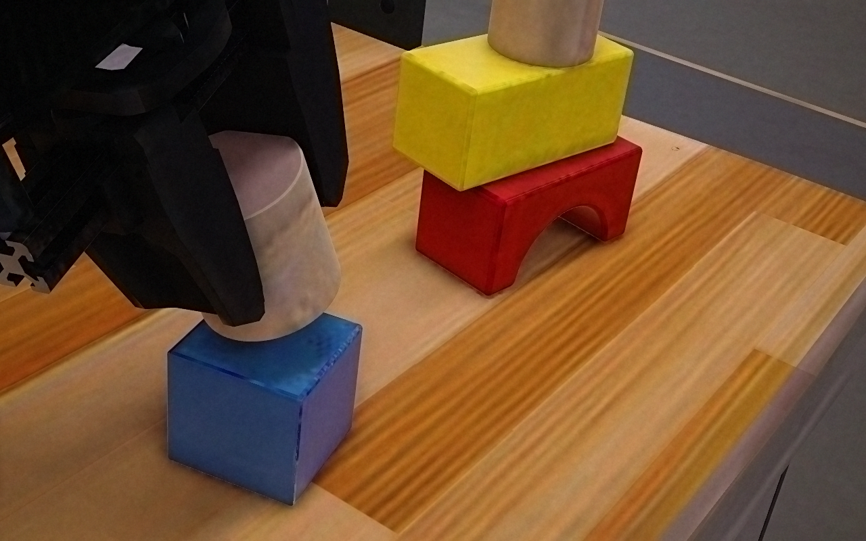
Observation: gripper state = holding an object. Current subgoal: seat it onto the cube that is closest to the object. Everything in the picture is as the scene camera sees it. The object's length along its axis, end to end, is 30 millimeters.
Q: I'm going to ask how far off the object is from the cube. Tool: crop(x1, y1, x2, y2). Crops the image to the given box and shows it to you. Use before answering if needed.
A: crop(100, 130, 430, 460)
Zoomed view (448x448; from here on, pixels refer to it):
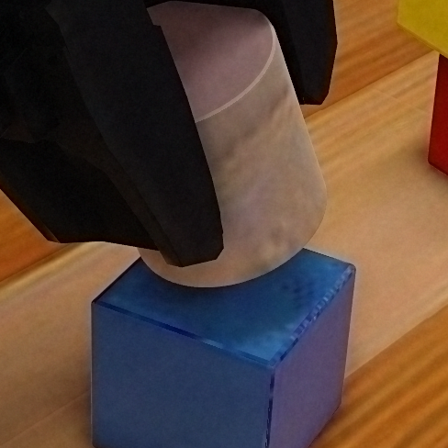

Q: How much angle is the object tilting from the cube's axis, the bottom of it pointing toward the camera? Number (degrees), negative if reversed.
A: -10

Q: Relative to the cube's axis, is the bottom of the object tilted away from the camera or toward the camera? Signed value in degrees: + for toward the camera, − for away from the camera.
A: -10

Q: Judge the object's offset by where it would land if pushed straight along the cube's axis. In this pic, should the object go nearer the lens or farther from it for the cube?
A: Nearer

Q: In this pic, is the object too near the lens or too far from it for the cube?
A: Too far
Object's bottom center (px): (232, 217)
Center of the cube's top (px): (227, 281)
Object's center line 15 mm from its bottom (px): (203, 143)
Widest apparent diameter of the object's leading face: 198 px
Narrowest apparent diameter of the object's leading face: 128 px
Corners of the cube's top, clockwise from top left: (86, 301), (188, 207), (360, 263), (273, 366)
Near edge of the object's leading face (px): (235, 286)
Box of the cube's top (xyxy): [86, 207, 360, 366]
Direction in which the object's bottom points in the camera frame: [0.18, 0.72, 0.67]
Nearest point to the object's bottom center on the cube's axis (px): (230, 225)
